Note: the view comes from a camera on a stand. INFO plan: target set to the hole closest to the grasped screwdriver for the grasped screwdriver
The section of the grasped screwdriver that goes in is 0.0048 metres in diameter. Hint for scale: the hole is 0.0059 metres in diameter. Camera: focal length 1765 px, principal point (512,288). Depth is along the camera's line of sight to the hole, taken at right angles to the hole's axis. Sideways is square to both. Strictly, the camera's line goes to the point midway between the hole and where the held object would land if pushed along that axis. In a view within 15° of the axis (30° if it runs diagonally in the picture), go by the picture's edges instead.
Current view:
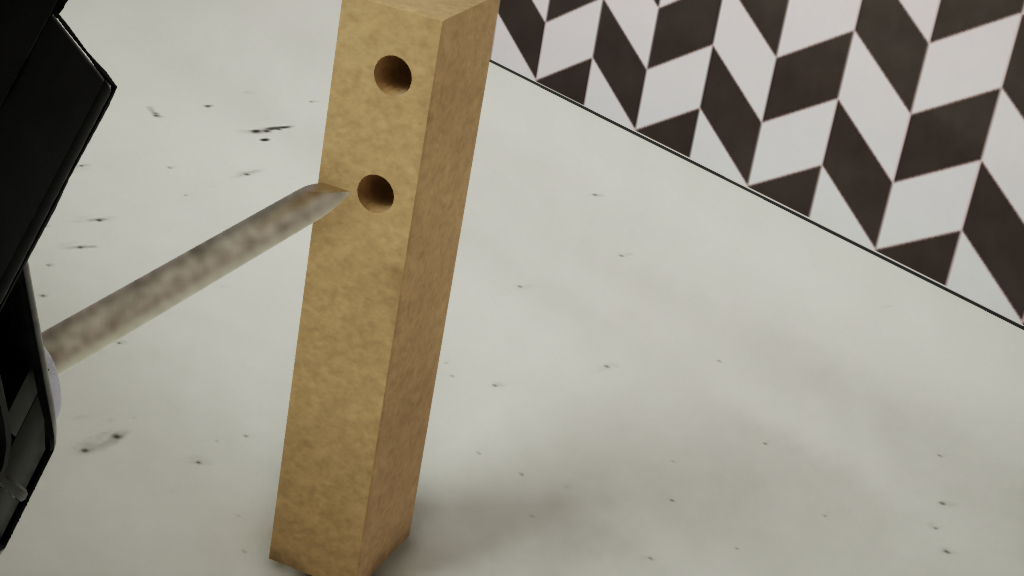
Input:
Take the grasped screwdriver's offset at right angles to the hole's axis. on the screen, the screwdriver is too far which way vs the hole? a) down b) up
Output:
b
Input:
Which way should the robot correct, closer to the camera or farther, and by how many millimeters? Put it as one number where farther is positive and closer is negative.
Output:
+3 mm
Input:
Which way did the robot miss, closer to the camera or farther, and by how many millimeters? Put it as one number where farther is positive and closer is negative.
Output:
-3 mm
